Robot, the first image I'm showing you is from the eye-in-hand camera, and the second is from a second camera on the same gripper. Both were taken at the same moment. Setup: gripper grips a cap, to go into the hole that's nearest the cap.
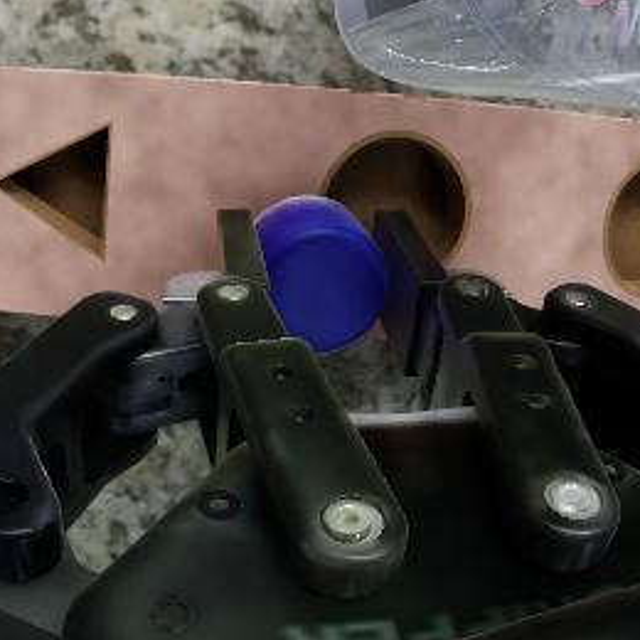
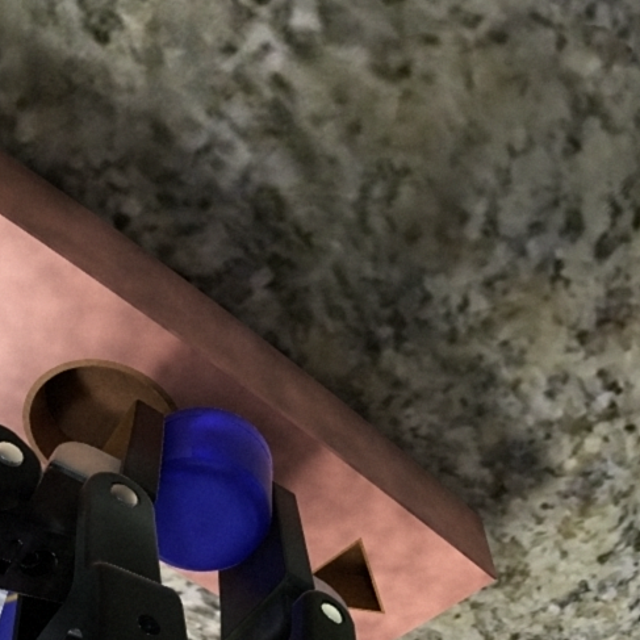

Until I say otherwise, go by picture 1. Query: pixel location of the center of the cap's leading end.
[303, 258]
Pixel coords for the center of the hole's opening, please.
[396, 212]
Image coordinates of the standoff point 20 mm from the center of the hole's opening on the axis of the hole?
[420, 228]
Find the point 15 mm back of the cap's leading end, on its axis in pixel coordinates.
[316, 283]
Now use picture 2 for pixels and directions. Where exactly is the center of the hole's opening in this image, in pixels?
[102, 431]
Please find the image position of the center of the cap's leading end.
[204, 466]
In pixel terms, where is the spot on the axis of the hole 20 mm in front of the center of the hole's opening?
[81, 488]
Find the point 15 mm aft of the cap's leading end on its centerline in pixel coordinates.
[199, 504]
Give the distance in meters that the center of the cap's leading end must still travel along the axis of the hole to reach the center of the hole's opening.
0.005 m
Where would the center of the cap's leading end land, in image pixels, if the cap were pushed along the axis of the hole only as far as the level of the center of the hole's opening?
[207, 453]
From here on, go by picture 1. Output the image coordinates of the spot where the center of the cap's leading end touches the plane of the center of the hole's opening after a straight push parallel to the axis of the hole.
[300, 253]
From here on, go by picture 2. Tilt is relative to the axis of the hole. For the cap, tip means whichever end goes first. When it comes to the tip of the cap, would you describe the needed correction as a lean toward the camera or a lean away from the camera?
Toward
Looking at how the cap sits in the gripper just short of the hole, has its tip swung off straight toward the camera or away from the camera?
Its tip has swung 8° away from the camera.
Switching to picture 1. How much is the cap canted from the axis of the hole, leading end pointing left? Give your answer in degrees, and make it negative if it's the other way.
+3
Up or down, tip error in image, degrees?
Up 7°
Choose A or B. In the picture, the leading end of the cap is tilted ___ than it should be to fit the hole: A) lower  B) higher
B
